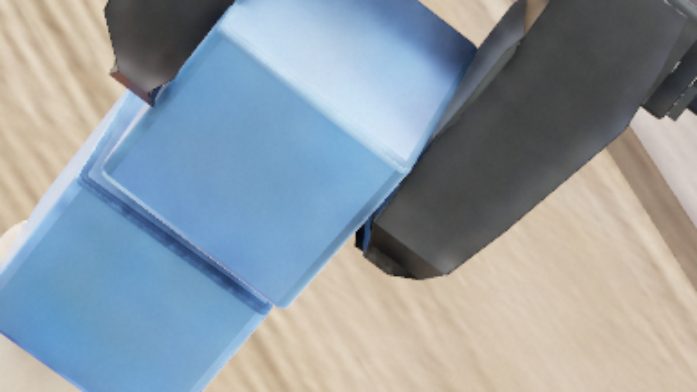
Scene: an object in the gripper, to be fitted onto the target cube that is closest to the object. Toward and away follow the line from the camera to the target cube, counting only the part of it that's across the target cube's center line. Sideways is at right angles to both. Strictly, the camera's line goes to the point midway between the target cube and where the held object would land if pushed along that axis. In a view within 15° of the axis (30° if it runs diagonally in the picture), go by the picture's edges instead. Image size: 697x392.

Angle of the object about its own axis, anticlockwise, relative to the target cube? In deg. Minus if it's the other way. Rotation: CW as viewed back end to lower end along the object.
-1.5
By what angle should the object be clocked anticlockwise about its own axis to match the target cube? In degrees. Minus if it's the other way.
1.5
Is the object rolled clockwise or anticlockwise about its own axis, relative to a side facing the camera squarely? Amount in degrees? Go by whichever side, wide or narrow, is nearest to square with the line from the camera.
Anticlockwise, 5.0 degrees
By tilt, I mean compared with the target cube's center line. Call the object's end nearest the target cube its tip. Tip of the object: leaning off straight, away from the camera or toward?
Away
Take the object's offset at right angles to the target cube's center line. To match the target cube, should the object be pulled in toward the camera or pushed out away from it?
Pushed out
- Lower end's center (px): (229, 182)
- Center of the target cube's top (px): (208, 184)
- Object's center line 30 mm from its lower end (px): (353, 37)
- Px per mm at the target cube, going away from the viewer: 4.8
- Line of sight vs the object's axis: 50.4 degrees
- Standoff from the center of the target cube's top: 4.2 mm
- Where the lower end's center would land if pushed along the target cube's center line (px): (213, 202)
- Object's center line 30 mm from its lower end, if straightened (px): (353, 30)
